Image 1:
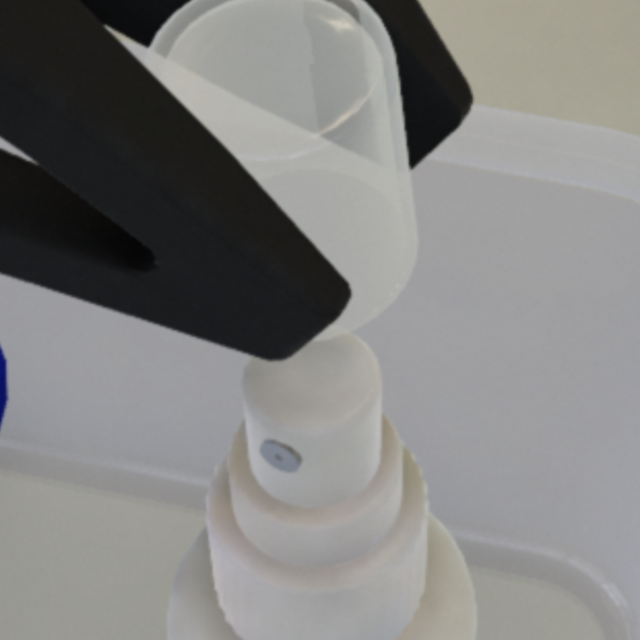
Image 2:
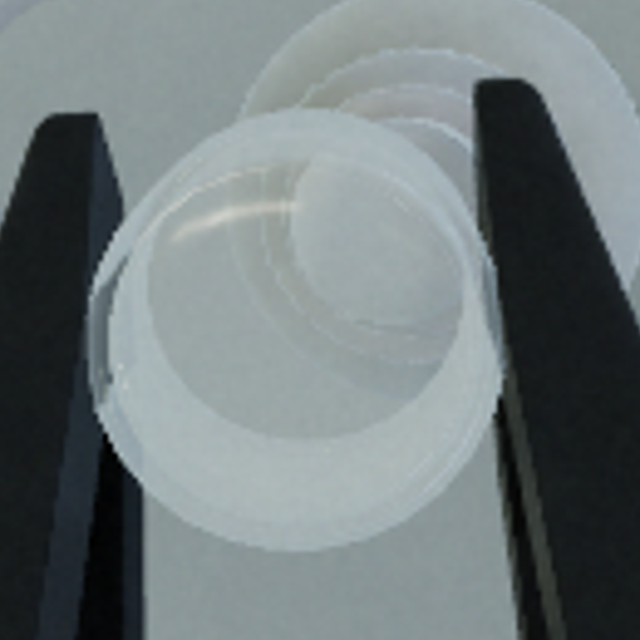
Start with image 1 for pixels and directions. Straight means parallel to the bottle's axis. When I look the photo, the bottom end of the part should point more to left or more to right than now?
left
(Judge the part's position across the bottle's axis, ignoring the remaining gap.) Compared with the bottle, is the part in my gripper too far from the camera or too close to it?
It's too far from the camera.
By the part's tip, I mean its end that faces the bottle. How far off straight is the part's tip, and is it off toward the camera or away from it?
3°, away from the camera
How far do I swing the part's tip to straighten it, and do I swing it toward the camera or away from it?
3°, toward the camera
